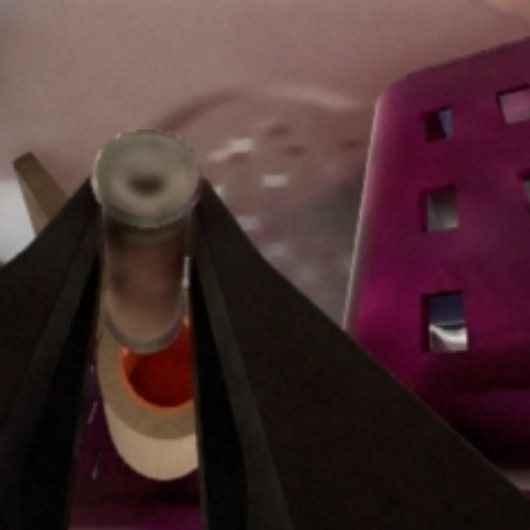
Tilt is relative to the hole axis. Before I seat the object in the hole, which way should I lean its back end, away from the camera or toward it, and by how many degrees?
Toward the camera, by 3 degrees.
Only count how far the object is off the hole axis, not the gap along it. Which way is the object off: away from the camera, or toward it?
away
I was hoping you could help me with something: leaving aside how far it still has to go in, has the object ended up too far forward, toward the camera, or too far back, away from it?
back
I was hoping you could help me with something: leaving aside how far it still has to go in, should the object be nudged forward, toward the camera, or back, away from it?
forward
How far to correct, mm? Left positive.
-5 mm
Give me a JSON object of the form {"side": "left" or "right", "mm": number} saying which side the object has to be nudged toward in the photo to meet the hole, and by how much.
{"side": "right", "mm": 5}
